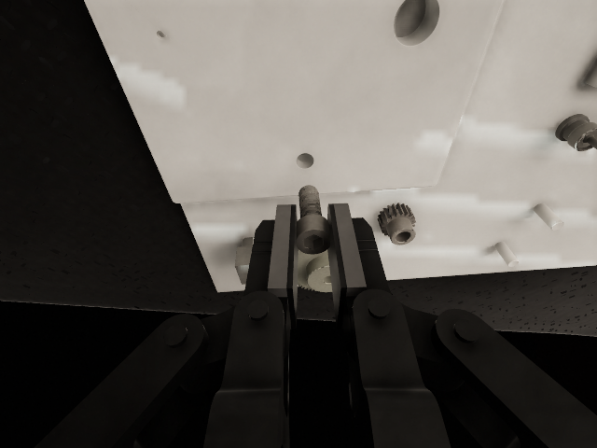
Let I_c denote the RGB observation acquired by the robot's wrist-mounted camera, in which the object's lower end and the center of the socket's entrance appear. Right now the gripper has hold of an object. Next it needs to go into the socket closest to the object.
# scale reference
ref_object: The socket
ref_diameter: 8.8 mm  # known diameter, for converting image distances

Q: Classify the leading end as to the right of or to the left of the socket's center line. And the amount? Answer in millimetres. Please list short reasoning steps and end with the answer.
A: Leading end at (308, 193), socket at (304, 161)
Gap along the axis ≈ 34.5 mm
Pushed straight in, it lands at (302, 150)
Its miss has a component of 0.6 px to the left
Scale that way ≈ 1.97 px/mm
Offset = 0.6 / 1.97 = 0.3 mm
Answer: 0.3 mm left

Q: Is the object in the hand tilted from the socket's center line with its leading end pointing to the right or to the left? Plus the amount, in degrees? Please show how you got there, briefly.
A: Leading end at (308, 193)
20 mm back along its center line: (312, 226)
If it were straight, that would be at (313, 227)
The difference has a component of 0.9 px to the left
At about 2.73 px/mm, that's 0.9 / 2.73 = 0.3 mm
Its rear end leans asin(0.3 / 20) = 1° that way, so its leading end points to the right
Answer: 1° right

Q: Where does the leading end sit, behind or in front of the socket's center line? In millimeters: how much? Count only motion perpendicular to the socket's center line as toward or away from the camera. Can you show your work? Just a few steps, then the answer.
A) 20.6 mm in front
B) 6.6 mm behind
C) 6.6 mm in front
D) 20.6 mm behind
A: Leading end at (308, 193), socket at (304, 161)
Gap along the axis ≈ 34.5 mm
Pushed straight in, it lands at (302, 150)
Its miss has a component of 11.4 px toward the viewer
Scale that way ≈ 1.72 px/mm
Offset = 11.4 / 1.72 = 6.6 mm
Answer: C
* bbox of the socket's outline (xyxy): [296, 153, 313, 168]
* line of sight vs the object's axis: 38°
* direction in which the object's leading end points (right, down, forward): [-0.04, -0.69, 0.73]
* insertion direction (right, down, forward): [-0.06, -0.70, 0.71]
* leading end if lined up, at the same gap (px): (310, 205)
